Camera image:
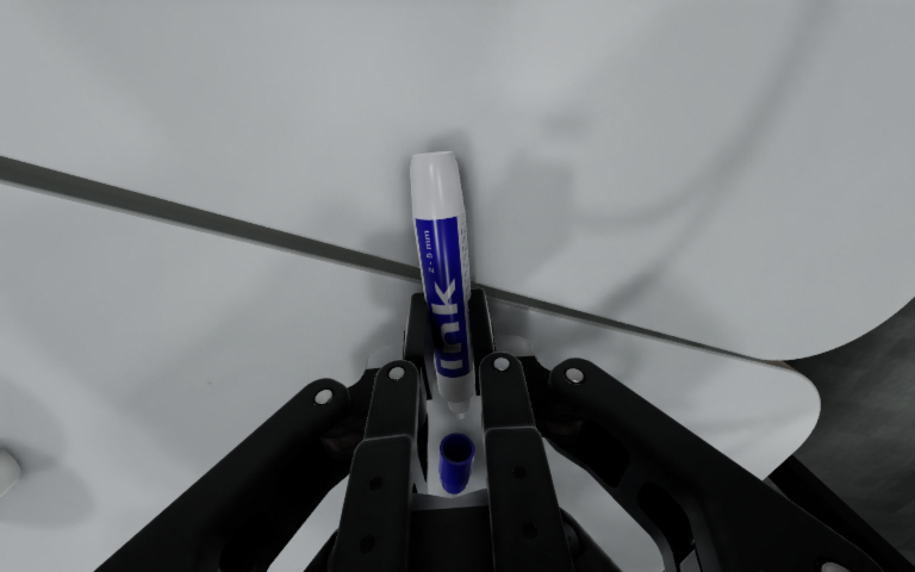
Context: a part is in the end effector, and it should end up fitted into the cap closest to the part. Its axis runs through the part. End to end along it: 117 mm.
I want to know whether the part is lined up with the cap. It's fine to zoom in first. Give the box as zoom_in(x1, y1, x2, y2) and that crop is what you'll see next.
zoom_in(370, 340, 520, 490)
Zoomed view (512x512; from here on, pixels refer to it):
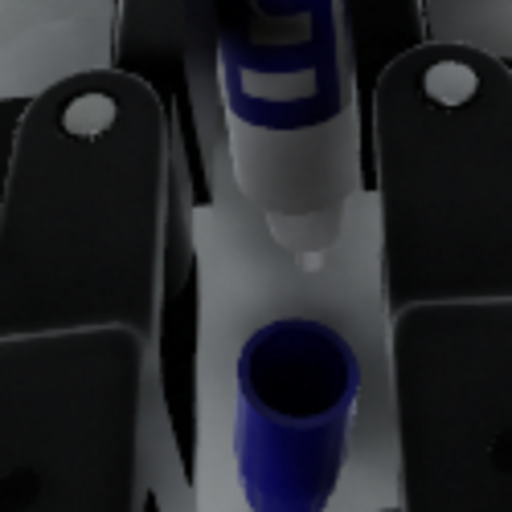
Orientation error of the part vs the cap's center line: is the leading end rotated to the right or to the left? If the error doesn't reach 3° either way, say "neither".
right
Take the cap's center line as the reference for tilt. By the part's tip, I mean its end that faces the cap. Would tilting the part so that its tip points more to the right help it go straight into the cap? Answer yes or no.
no
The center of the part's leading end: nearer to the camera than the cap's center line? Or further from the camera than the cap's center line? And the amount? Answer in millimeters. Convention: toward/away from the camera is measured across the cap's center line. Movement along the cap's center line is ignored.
0.3 mm nearer
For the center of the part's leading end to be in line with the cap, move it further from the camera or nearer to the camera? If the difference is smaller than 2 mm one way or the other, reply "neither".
neither
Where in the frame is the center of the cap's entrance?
(298, 371)
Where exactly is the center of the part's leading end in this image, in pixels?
(310, 259)
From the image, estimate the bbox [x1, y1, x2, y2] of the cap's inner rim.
[249, 328, 348, 417]
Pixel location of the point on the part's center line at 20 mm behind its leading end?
(299, 154)
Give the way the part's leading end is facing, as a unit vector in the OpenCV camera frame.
[0.08, 0.89, 0.45]
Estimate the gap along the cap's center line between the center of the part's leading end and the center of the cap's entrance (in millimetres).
23.7
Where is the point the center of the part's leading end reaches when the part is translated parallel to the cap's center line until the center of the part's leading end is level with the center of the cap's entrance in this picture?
(297, 372)
